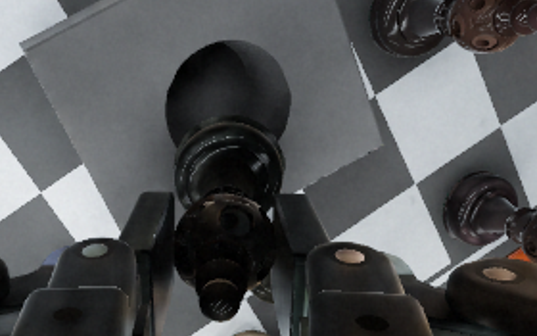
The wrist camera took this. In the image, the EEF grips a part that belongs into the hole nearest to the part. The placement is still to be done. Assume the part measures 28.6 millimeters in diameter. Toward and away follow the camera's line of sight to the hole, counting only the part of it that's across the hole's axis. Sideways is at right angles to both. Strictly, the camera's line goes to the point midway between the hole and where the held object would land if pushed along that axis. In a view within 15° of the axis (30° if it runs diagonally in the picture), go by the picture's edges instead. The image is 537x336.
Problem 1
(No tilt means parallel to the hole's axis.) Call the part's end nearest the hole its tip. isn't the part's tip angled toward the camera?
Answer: no
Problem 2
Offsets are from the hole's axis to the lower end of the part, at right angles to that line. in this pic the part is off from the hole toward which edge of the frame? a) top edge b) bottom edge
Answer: b
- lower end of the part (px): (228, 167)
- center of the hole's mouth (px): (229, 108)
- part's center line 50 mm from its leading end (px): (226, 260)
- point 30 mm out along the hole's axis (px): (271, 126)
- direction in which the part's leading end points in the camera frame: [0.11, -0.47, 0.88]
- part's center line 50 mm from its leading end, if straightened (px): (311, 223)
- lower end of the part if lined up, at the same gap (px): (238, 112)
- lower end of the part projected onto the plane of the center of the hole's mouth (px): (220, 162)
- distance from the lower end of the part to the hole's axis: 14.3 mm
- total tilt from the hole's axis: 20 degrees
